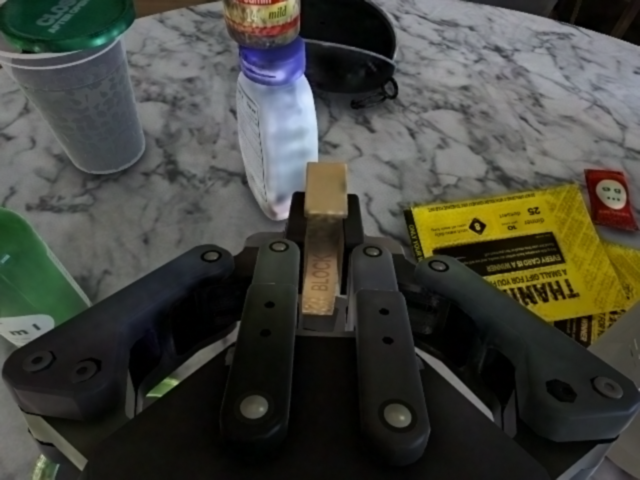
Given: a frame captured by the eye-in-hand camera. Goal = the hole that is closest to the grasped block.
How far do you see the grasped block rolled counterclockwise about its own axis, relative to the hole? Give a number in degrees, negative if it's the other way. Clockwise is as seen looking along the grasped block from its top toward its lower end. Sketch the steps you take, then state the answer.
Across its lower end, its midline runs from [302, 291] to [332, 292]
Matched to the hole, that would run from [303, 288] to [332, 295]
So it's rolled about 13° counterclockwise
Final answer: +13
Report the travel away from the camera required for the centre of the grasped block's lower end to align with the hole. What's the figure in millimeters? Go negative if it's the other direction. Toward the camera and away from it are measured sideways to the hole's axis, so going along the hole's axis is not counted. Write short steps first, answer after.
Lower end at [317, 292], hole at [314, 328]
Gap along the axis ≈ 34.0 mm
Pushed straight in, it lands at [315, 322]
Its miss has a component of 5.4 px away from the camera
Scale that way ≈ 1.68 px/mm
Offset = 5.4 / 1.68 = 3.2 mm
Final answer: -3.2
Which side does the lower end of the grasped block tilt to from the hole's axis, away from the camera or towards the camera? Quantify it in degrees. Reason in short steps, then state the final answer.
If it were straight, the grasped block would be seen about 29° from end-on
It's seen about 29° from end-on
Its top leans 29 - 29 = 0°
Final answer: 0 degrees
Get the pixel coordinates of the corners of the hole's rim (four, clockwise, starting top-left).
[304, 299], [339, 308], [326, 358], [289, 349]
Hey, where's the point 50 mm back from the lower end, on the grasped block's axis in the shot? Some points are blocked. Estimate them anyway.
[322, 230]
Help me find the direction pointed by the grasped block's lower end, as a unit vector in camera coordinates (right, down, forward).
[-0.04, 0.59, 0.81]
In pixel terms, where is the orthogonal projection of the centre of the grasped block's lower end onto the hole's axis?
[317, 298]
